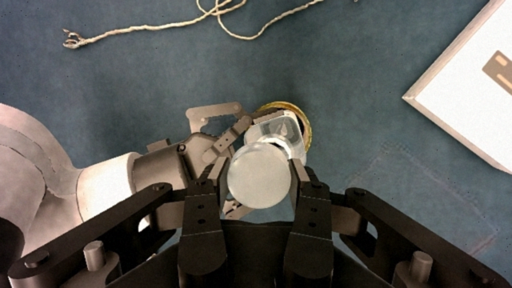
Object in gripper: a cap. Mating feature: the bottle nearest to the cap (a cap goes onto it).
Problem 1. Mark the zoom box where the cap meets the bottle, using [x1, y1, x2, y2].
[220, 110, 340, 230]
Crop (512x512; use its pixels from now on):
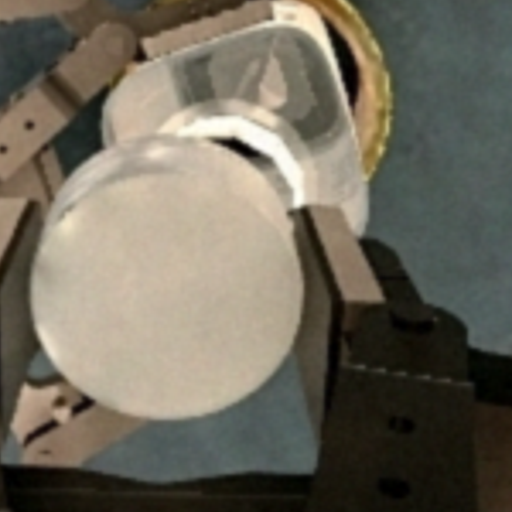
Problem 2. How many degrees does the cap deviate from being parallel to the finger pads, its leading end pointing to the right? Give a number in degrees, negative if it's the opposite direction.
0
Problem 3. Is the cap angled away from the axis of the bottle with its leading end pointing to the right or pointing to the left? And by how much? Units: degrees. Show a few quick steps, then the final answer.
Leading end at [167, 253]
10 mm back along its center line: [166, 279]
If it were straight, that would be at [158, 273]
The difference has a component of 9.0 px to the right
At about 6.56 px/mm, that's 9.0 / 6.56 = 1.4 mm
Its tail end leans asin(1.4 / 10) = 8° that way, so its leading end points to the left
Answer: left, 8°
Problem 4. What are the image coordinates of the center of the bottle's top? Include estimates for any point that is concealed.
[217, 213]
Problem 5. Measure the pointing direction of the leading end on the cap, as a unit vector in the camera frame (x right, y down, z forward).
[0.03, -0.28, 0.96]
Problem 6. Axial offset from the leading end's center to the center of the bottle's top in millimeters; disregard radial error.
41.0 mm
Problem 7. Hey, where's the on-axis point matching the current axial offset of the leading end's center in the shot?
[195, 280]
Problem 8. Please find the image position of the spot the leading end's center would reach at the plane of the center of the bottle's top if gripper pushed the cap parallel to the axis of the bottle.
[195, 191]
